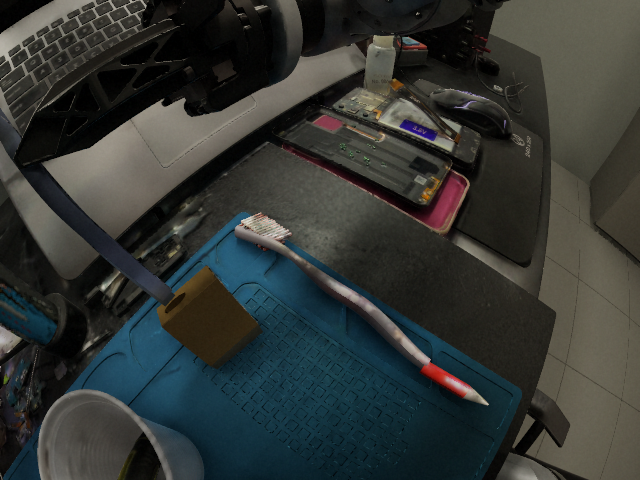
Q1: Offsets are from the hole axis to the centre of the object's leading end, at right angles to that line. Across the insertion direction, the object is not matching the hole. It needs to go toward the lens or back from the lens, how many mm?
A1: Toward the lens, 2.6 mm.

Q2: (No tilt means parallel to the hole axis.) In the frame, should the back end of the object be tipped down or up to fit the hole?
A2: up

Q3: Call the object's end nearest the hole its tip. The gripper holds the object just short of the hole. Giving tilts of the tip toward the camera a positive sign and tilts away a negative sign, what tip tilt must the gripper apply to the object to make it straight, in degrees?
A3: +3°

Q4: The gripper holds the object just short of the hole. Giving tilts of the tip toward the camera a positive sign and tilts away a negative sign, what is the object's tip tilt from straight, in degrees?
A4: -3°
